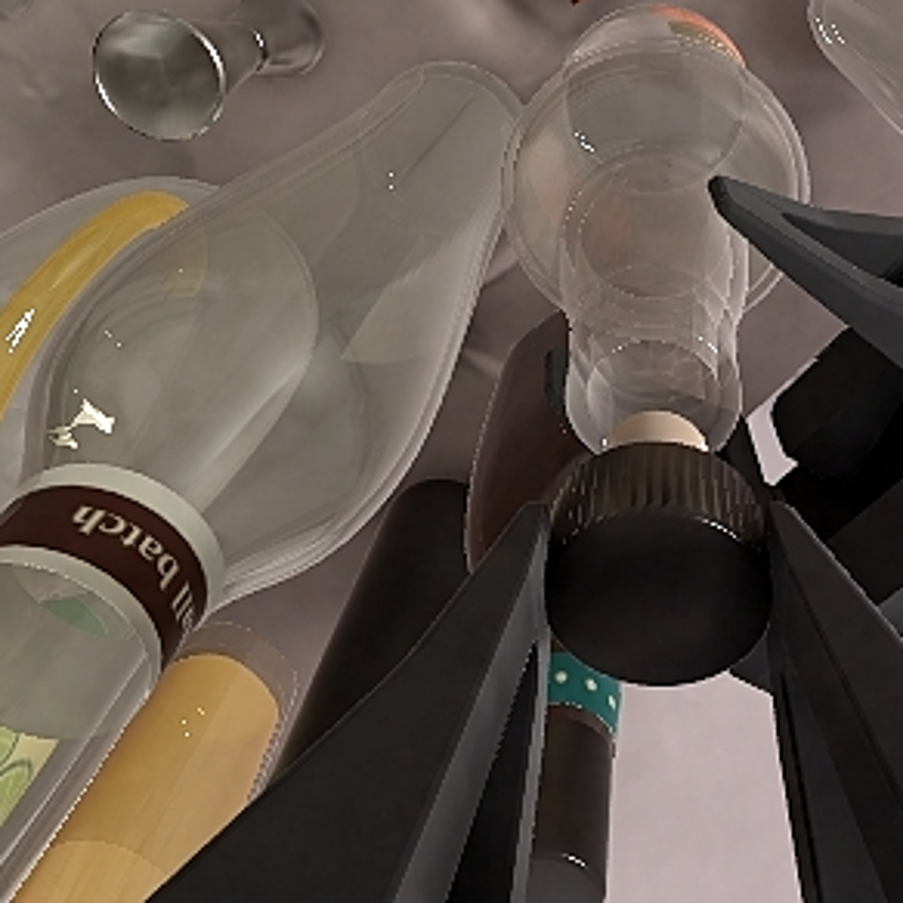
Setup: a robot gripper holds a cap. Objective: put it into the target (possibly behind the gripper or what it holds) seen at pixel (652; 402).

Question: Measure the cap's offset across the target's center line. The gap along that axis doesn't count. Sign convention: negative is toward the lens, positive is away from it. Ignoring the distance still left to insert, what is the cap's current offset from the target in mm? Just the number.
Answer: -2.1

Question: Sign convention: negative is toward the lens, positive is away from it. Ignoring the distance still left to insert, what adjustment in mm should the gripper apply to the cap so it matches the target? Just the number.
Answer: 2.1

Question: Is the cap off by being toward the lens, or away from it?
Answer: Toward the lens, 2.1 mm.
